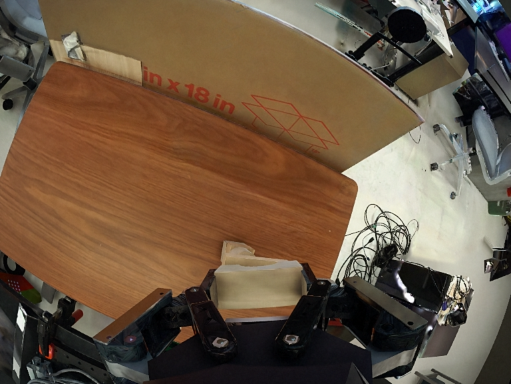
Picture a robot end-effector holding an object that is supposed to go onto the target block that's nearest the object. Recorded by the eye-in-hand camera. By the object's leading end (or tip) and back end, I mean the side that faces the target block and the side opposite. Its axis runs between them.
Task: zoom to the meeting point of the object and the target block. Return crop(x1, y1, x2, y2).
crop(160, 190, 320, 350)
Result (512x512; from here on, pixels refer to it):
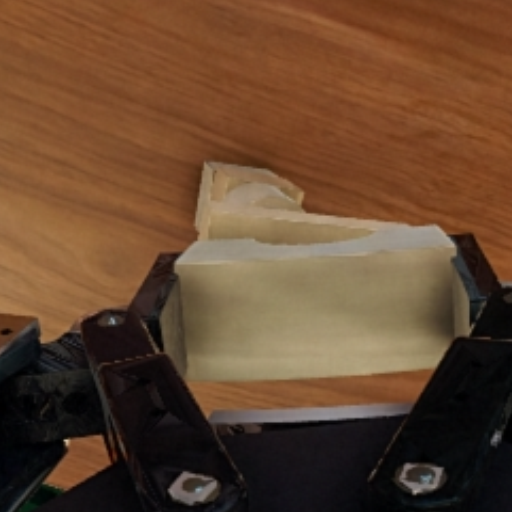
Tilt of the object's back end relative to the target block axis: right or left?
left
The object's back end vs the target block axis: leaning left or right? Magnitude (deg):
left, 16 degrees
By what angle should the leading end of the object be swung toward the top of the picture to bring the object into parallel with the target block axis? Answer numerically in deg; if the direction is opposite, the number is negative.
4
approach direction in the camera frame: [-0.25, 0.06, 0.97]
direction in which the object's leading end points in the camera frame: [0.02, 0.14, 0.99]
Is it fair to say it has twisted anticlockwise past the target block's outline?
Yes
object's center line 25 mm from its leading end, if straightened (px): [349, 320]
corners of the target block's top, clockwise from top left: [210, 208], [426, 232], [407, 330], [193, 315]
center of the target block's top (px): [313, 274]
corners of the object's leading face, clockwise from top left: [194, 239], [437, 223], [442, 330], [203, 345]
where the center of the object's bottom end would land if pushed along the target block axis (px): [307, 275]
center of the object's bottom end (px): [319, 288]
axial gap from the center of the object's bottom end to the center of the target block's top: 1.16 cm
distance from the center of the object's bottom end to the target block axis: 0.17 cm
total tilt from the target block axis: 16 degrees
